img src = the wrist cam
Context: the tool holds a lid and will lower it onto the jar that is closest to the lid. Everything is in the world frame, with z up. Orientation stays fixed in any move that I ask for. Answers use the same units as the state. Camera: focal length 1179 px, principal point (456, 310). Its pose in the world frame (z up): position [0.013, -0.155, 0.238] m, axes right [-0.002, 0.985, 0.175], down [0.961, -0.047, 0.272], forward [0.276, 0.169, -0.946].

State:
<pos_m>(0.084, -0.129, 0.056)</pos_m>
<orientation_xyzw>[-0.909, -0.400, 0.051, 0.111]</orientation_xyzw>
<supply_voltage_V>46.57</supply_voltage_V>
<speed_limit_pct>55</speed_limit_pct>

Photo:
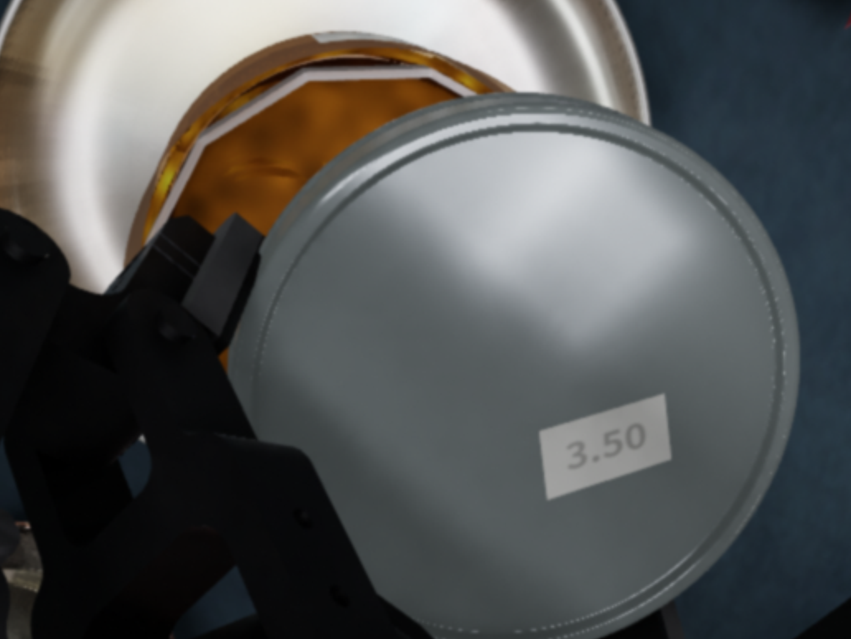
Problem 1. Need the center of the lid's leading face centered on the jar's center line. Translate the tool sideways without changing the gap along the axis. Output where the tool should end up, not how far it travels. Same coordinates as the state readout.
(0.078, -0.147, 0.056)
